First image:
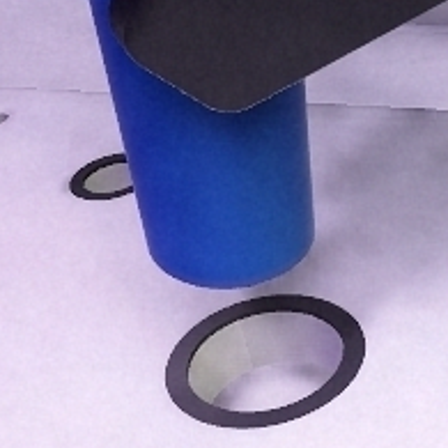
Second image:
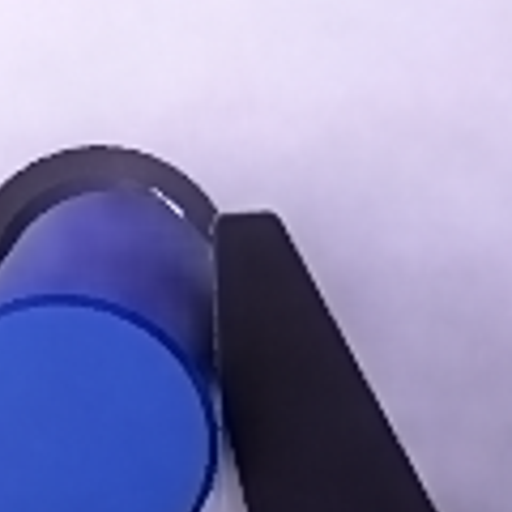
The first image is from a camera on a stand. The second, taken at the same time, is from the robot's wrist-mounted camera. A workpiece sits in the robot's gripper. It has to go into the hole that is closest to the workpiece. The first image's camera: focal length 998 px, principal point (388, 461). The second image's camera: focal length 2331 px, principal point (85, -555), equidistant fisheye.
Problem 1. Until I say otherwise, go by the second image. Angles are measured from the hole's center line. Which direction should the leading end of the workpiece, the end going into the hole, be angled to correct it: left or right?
left
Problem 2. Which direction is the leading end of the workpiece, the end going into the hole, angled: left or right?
right
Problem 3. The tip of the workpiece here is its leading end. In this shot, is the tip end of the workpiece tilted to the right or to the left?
It's tilted to the right.
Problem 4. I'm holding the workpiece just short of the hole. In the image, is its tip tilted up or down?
Up
